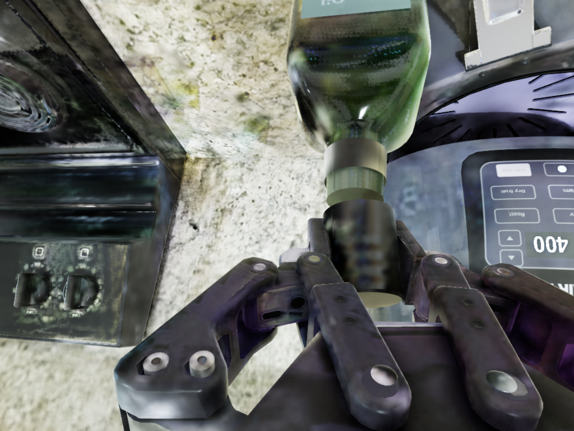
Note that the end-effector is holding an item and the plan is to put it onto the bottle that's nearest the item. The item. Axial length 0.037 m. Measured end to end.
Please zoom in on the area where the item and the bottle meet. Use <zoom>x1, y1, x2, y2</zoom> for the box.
<zoom>240, 70, 460, 290</zoom>
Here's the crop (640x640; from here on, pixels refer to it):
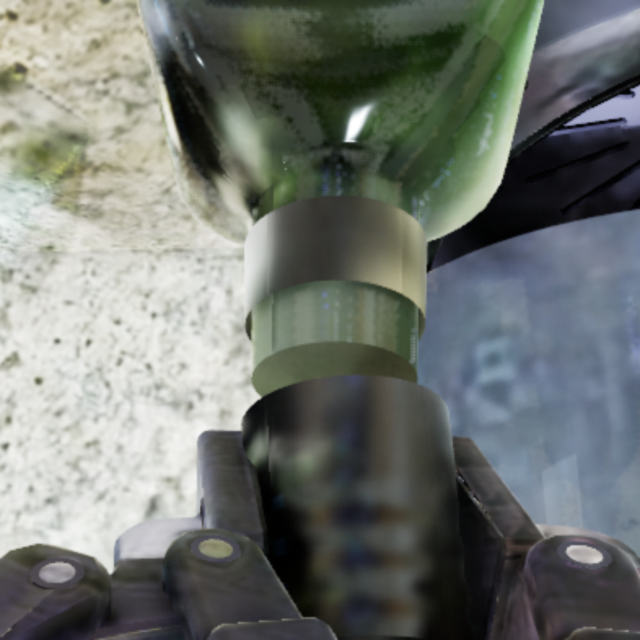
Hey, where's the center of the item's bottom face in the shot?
(343, 423)
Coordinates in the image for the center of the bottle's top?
(333, 381)
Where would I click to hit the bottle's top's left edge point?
(250, 381)
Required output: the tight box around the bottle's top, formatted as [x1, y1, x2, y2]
[250, 341, 418, 416]
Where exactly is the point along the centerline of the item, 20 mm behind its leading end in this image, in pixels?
(351, 549)
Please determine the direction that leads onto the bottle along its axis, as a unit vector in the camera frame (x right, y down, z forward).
[0.08, -0.91, 0.41]
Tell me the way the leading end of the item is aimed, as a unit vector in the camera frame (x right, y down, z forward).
[0.02, -0.90, 0.43]
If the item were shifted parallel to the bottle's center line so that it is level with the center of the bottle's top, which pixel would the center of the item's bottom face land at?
(343, 343)
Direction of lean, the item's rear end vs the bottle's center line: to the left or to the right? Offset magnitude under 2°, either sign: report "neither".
Right
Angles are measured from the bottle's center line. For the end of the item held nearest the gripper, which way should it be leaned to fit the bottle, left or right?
left
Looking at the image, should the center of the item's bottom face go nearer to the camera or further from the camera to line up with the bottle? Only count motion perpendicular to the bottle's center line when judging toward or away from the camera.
Further
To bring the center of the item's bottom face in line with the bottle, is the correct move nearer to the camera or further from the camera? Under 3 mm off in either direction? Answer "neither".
Further
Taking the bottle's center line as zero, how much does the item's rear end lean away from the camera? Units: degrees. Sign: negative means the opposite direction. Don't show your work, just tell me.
-1
